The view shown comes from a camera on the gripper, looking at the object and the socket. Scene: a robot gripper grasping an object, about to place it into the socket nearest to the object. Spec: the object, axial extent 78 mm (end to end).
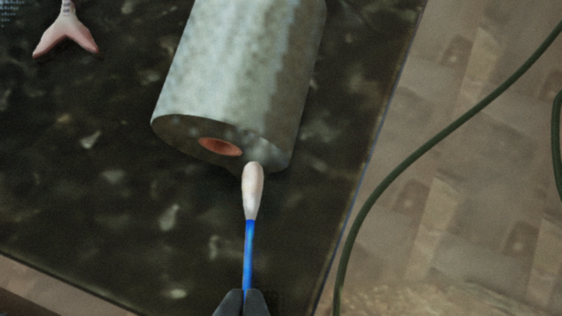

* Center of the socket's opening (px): (220, 147)
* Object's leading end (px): (253, 162)
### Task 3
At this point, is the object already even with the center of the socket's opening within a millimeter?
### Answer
Yes
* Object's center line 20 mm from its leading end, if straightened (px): (233, 232)
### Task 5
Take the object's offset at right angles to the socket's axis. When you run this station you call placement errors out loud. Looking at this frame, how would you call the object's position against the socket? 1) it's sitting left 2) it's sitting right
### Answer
2
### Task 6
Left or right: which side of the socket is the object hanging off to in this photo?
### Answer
right
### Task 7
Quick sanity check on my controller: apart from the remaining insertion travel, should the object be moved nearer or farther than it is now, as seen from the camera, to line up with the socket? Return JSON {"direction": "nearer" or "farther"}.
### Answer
{"direction": "nearer"}
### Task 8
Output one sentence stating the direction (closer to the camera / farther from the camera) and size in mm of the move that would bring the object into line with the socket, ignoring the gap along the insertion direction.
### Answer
Move it 2.4 mm closer to the camera.
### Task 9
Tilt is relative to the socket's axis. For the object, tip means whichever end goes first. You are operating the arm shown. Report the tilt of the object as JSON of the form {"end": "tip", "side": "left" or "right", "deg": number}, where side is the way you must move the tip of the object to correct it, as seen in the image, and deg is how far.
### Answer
{"end": "tip", "side": "right", "deg": 11.3}
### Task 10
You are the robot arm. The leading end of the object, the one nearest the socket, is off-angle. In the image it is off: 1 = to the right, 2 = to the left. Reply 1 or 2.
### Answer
2
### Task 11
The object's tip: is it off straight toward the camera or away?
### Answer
Away, by 6.9°.
